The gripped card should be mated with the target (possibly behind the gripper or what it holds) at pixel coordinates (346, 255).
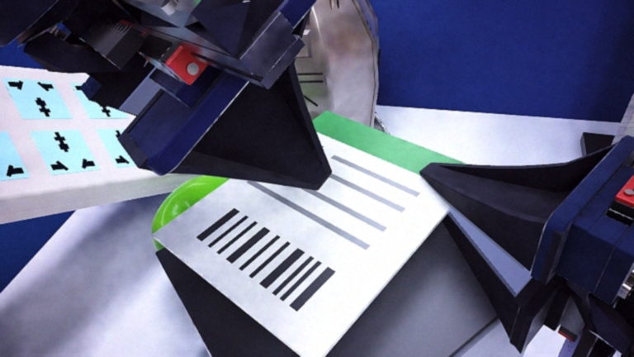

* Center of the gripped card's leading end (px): [322, 204]
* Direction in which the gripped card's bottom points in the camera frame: [0.09, 0.76, 0.65]
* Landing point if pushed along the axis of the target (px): [327, 244]
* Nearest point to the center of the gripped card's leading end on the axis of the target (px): [343, 216]
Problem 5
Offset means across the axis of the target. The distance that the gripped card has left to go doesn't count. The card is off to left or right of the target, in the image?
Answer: Left
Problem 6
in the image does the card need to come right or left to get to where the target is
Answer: right
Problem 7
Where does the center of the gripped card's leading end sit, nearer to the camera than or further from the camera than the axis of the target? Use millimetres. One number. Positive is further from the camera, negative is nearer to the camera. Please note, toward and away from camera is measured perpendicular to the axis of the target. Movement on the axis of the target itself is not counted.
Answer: 8.3
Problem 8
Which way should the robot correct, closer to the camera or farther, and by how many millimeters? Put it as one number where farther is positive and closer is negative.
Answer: -8.3 mm
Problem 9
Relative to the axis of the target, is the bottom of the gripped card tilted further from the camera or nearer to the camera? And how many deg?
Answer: Nearer, 1 degree
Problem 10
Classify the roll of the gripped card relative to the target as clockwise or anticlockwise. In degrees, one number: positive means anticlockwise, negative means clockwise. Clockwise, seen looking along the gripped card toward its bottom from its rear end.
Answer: 14
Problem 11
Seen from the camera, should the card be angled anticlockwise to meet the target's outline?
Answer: No
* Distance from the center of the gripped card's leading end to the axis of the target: 12.2 mm
